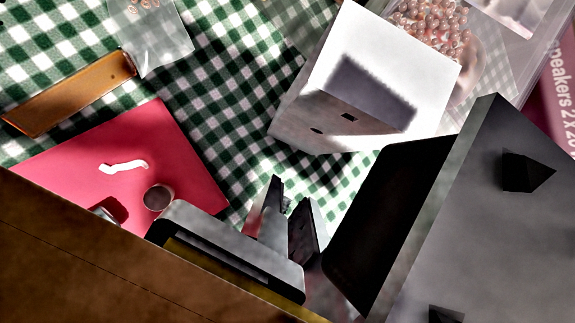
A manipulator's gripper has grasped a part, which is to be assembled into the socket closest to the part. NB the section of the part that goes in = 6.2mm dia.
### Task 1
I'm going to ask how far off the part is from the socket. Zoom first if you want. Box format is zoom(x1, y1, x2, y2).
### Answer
zoom(230, 100, 370, 240)
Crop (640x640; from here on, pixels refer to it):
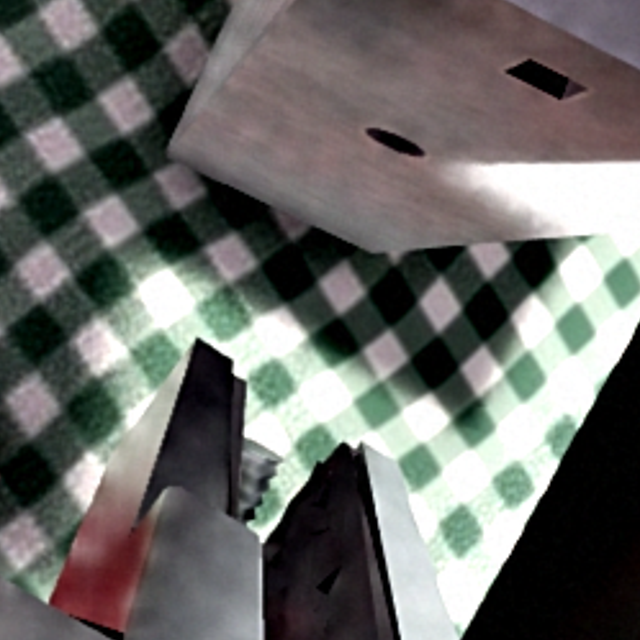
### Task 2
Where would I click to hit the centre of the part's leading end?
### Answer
(256, 447)
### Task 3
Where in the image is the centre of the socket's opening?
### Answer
(395, 142)
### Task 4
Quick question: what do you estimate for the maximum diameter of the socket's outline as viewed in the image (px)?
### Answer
67
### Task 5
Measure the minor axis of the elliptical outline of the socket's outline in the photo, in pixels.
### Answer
15
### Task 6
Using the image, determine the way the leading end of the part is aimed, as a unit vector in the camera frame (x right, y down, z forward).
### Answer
[0.45, -0.89, -0.06]
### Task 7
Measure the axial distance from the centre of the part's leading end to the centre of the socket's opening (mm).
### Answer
34.0
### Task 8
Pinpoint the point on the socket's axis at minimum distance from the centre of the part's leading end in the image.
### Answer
(260, 447)
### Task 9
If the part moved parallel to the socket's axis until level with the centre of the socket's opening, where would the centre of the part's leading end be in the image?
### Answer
(394, 136)
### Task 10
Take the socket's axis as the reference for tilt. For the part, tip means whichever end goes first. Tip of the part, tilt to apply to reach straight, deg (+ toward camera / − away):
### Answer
-7°
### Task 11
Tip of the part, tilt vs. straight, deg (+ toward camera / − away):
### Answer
7°
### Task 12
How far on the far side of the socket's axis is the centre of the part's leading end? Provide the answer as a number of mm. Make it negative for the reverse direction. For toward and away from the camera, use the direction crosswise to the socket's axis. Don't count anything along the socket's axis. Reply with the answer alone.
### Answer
-2.4
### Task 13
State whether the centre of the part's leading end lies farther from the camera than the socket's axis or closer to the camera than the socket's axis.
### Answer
closer
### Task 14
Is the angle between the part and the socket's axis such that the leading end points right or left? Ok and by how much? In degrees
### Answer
3 deg right
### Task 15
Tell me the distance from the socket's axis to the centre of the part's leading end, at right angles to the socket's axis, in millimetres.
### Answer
2.4
